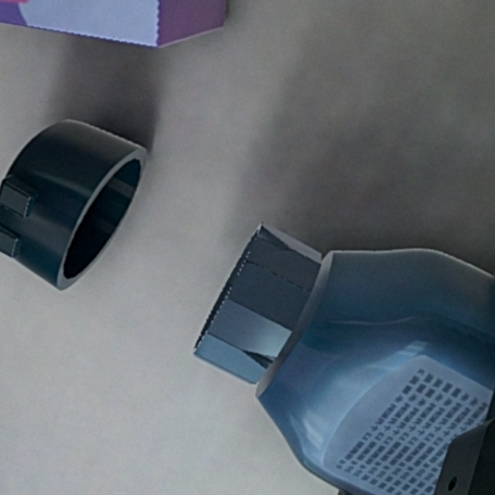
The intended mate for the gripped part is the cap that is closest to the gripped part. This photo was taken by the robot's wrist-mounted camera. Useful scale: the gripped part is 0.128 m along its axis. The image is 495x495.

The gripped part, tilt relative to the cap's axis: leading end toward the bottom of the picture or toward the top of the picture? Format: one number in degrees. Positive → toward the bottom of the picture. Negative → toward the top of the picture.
1

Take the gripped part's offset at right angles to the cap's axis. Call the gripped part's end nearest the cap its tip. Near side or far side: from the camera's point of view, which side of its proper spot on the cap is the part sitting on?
Near side

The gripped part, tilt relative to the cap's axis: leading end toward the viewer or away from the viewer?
Toward
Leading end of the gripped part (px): [225, 287]
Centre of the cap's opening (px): [103, 218]
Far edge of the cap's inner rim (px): [117, 226]
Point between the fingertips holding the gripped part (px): [455, 379]
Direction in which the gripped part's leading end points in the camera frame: [-0.86, -0.48, -0.16]
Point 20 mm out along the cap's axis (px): [174, 258]
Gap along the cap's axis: 35 mm
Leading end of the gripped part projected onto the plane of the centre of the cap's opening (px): [91, 212]
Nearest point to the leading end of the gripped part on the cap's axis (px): [228, 288]
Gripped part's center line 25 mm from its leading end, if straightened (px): [318, 339]
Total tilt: 5°
